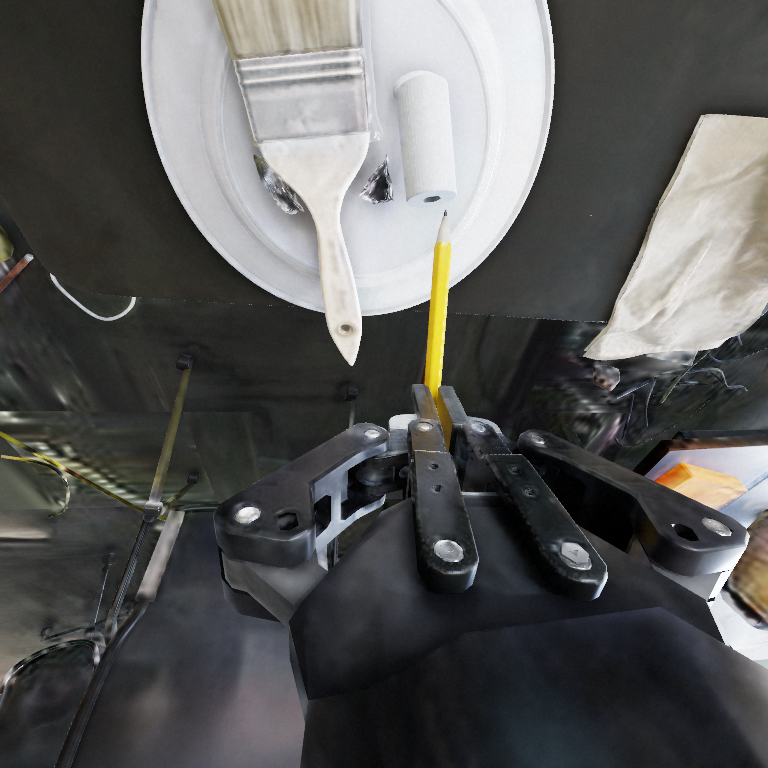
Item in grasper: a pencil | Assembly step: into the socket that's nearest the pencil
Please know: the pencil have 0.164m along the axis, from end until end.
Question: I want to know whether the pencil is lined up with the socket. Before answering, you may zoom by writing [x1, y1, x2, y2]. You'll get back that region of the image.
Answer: [380, 170, 500, 290]
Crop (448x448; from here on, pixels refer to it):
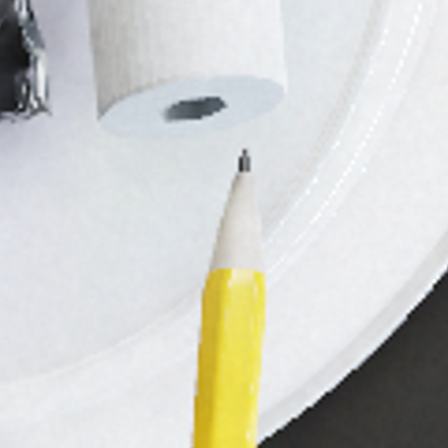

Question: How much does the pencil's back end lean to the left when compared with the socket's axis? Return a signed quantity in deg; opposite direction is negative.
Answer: 9.8

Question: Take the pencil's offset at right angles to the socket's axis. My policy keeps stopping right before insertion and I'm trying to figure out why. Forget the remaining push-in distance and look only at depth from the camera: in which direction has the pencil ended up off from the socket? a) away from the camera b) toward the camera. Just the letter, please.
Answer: b
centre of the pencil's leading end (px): (245, 148)
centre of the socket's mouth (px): (192, 109)
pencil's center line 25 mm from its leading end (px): (227, 379)
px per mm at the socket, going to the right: 8.8
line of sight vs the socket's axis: 73.8°
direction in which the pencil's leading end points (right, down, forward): [0.05, -0.98, -0.17]
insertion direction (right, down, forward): [-0.12, -0.98, -0.16]
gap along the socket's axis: 6.3 mm
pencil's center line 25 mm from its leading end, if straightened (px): (265, 377)
